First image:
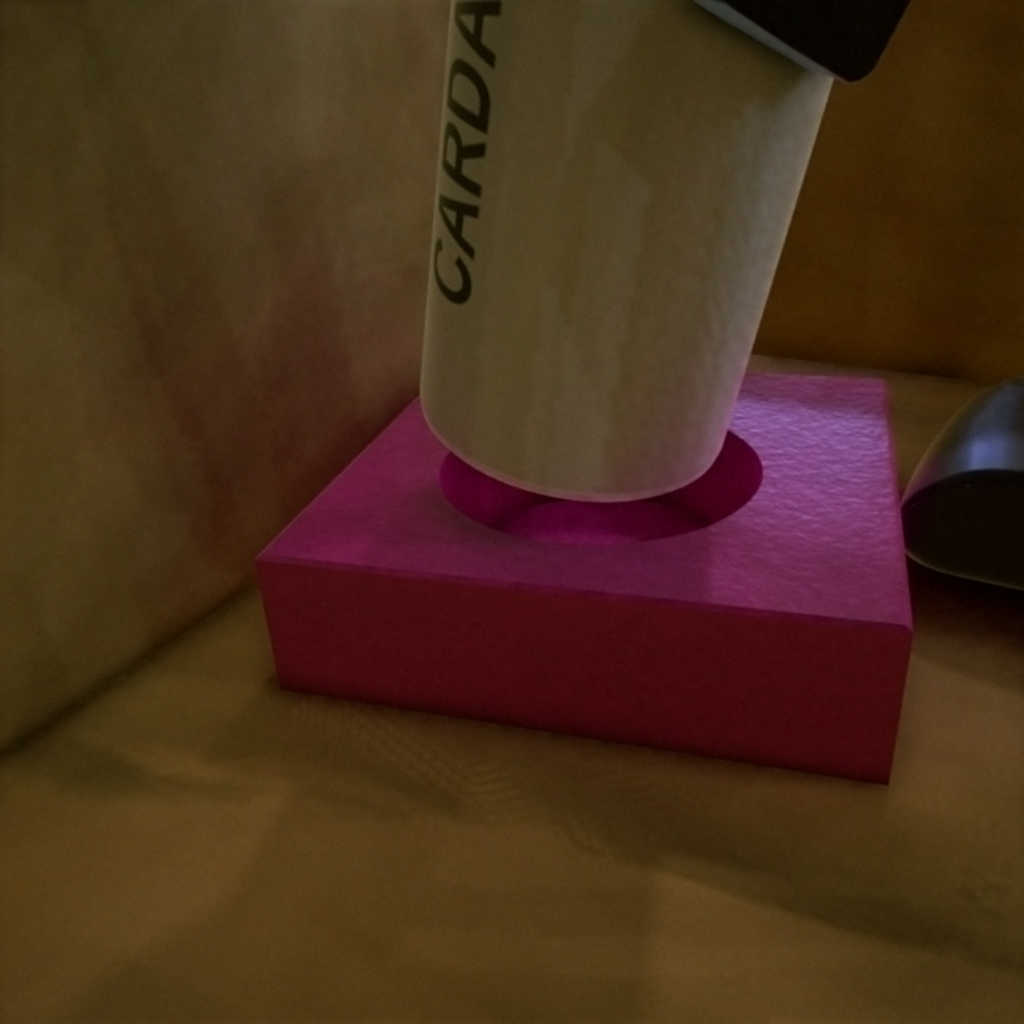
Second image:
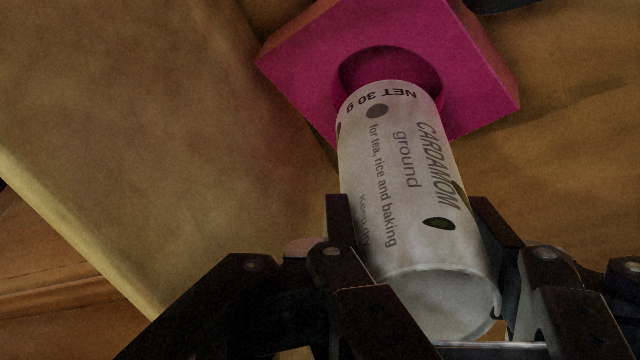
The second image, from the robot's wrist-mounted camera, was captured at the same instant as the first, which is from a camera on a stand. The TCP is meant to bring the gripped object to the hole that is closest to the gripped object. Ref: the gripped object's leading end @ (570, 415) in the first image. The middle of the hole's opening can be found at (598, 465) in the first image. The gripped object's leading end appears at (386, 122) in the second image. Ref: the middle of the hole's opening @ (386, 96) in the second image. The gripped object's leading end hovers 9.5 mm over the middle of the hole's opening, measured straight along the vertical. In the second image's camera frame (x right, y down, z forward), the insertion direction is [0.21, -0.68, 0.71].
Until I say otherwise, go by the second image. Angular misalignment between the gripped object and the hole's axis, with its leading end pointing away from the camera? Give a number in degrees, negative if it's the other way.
5
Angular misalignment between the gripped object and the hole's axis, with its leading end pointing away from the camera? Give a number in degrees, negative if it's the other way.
5
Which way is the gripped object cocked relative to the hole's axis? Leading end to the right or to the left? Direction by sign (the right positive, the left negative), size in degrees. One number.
-13
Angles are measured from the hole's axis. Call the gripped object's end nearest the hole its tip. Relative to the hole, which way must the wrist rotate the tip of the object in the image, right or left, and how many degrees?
Right, 13 degrees
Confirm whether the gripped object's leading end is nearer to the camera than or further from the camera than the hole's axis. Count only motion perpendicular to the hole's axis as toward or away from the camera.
further
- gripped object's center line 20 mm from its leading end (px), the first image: (597, 272)
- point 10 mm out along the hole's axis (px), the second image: (382, 111)
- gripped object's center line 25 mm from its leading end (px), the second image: (394, 162)
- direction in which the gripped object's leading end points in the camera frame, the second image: [-0.02, -0.65, 0.76]
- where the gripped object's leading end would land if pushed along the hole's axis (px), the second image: (389, 108)
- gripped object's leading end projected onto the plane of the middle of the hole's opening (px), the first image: (572, 481)
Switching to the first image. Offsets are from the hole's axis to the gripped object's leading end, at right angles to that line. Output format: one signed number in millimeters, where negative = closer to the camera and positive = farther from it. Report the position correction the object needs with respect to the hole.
4.8
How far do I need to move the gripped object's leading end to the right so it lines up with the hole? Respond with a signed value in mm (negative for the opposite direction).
3.6
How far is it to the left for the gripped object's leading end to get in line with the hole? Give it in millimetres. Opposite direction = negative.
-3.6
